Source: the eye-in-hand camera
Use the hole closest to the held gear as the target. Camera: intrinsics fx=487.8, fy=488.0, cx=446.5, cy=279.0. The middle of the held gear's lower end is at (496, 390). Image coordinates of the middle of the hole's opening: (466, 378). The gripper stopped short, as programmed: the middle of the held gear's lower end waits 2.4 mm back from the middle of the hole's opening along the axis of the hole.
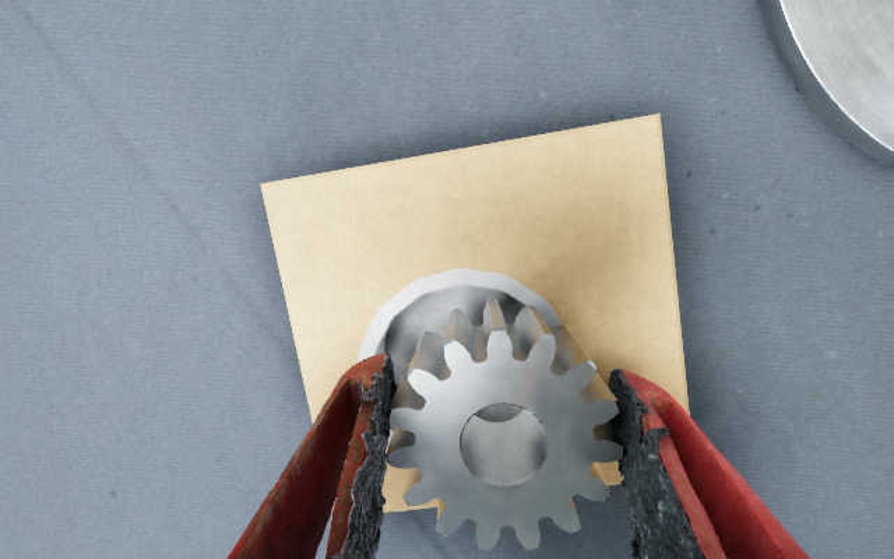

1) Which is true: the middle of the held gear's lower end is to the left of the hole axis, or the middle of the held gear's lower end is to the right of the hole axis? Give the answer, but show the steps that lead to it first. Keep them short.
Leading end at (496, 390), hole at (466, 378)
Gap along the axis ≈ 2.4 mm
Pushed straight in, it lands at (495, 386)
Its miss has a component of 28.8 px to the right
Scale that way ≈ 4.31 px/mm
Offset = 28.8 / 4.31 = 6.7 mm
Answer: right
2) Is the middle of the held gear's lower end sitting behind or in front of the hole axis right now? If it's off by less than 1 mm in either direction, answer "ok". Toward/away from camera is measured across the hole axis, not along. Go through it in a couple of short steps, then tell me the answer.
Leading end at (496, 390), hole at (466, 378)
Gap along the axis ≈ 2.4 mm
Pushed straight in, it lands at (495, 386)
Its miss has a component of 10.1 px away from the viewer
Scale that way ≈ 4.12 px/mm
Offset = 10.1 / 4.12 = 2.5 mm
Answer: behind
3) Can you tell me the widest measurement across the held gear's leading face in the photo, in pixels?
186 px
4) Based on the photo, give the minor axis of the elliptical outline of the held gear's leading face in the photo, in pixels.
176 px
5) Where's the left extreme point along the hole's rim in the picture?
(372, 383)
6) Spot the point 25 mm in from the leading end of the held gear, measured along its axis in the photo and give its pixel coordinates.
(503, 444)
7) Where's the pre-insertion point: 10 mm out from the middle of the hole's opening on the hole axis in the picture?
(466, 395)
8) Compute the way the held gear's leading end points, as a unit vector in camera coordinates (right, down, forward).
[0.05, -0.15, 0.99]
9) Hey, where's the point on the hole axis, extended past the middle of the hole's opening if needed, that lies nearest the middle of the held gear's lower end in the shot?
(466, 382)
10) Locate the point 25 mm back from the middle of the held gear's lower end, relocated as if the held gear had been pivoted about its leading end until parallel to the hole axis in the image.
(504, 444)
